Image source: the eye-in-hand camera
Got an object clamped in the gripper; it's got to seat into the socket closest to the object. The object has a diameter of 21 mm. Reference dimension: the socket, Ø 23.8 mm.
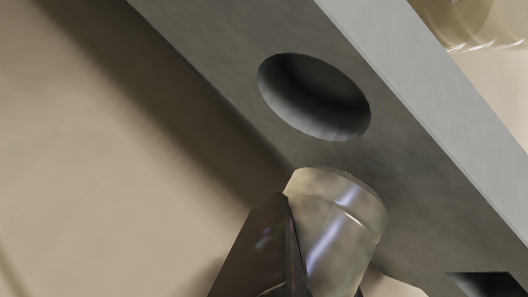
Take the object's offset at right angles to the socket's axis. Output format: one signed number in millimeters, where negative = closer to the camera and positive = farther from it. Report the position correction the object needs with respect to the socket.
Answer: -12.9
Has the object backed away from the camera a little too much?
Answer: Yes
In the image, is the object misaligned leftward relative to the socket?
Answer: No
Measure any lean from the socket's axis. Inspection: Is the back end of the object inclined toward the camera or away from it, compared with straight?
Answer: The back end is inclined 7° away from the camera.
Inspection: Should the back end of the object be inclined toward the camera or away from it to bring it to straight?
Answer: The back end should be inclined 7° toward the camera.
